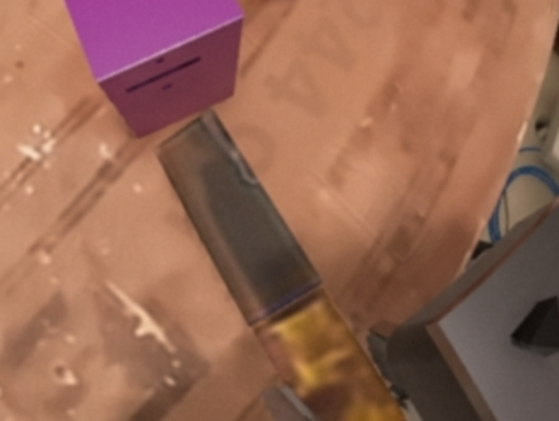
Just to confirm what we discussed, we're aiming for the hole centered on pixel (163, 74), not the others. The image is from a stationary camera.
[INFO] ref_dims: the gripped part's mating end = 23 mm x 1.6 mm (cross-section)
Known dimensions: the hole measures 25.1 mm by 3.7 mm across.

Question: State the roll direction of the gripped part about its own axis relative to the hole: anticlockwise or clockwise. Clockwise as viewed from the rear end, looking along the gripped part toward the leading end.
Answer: anticlockwise

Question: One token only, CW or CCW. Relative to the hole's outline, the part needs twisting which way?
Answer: CW

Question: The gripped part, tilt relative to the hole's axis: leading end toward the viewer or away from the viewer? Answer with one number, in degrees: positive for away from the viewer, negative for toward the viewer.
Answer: +16

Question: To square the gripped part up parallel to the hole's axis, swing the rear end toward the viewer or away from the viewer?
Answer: away

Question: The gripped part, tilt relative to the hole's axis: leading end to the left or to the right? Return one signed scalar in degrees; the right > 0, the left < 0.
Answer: -4

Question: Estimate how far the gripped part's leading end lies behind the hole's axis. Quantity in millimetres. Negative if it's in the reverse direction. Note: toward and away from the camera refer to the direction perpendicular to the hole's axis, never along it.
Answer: +8.3

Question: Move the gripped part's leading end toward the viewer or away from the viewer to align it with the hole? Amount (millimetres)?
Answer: toward, 8.3 mm

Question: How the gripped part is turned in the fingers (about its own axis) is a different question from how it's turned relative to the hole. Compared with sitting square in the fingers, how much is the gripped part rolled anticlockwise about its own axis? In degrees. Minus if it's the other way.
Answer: +24

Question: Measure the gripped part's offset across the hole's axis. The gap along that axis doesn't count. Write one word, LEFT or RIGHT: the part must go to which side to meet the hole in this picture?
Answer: RIGHT
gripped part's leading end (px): [182, 128]
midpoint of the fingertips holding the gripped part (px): [335, 381]
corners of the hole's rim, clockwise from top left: [125, 89], [200, 56], [200, 60], [127, 93]
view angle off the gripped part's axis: 61 deg
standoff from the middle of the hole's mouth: 16.0 mm
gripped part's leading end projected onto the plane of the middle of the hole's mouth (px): [162, 85]
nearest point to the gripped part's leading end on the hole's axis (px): [185, 120]
